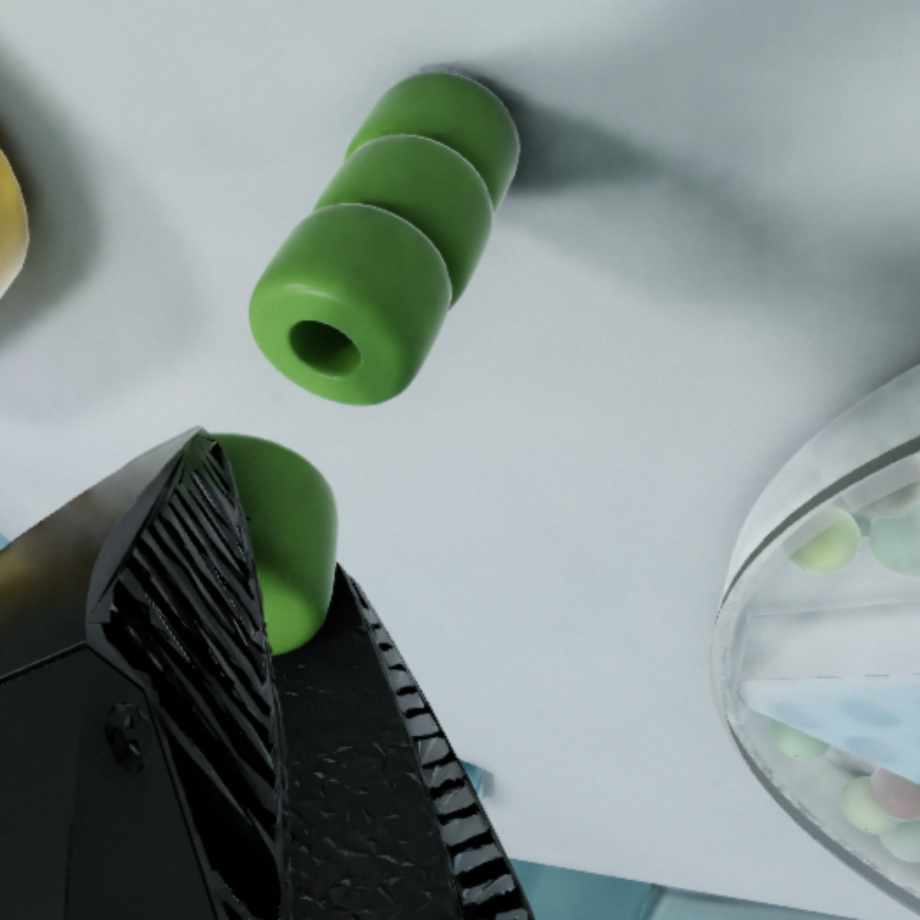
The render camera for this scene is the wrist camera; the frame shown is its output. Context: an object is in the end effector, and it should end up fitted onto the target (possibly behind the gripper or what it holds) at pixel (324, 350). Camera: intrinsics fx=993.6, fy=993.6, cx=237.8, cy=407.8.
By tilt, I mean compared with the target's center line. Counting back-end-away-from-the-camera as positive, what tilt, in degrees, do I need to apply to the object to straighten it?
9.5 degrees
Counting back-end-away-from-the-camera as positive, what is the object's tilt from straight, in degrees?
-9.5 degrees
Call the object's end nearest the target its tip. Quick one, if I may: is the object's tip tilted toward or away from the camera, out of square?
Away
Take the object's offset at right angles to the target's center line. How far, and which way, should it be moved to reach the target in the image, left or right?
1 mm right
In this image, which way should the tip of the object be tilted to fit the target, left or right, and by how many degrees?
Right, 16.4 degrees
